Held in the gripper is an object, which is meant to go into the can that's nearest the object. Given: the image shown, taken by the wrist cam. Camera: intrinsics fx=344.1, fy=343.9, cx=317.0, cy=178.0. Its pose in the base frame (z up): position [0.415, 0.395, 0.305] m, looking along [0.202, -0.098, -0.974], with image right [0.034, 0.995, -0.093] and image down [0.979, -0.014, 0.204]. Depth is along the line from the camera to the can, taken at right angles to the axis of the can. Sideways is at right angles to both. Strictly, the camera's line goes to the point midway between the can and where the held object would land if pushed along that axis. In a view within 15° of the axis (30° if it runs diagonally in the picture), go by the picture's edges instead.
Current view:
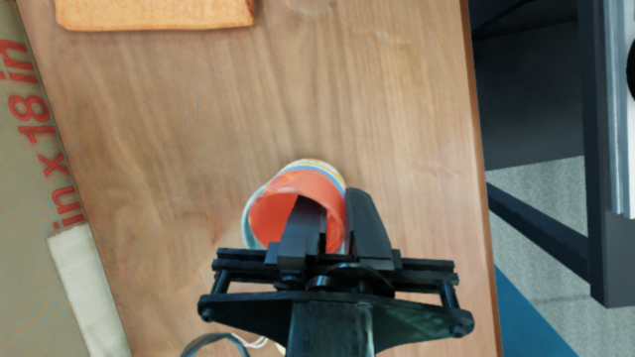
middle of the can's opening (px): [294, 231]
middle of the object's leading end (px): [310, 189]
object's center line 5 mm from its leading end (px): [308, 194]
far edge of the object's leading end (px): [302, 206]
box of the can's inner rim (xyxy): [245, 181, 344, 278]
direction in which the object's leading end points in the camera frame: [0.22, -0.57, 0.79]
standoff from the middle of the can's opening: 7.9 mm
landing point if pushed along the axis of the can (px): [312, 185]
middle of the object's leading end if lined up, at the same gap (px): [291, 236]

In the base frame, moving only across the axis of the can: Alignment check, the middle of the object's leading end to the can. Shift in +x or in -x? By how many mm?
+x, 27.0 mm

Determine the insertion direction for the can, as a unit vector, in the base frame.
[0.00, 0.00, -1.00]

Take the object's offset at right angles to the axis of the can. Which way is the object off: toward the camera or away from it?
Toward the camera, 29.4 mm.

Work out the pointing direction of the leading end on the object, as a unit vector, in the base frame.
[-0.39, 0.15, -0.91]

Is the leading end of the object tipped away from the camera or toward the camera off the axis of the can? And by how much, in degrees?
toward, 25 degrees

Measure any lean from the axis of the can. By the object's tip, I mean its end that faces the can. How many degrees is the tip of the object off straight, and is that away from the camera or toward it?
25°, toward the camera

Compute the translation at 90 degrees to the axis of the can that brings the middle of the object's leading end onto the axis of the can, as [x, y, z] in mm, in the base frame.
[27.0, -11.8, 0.0]
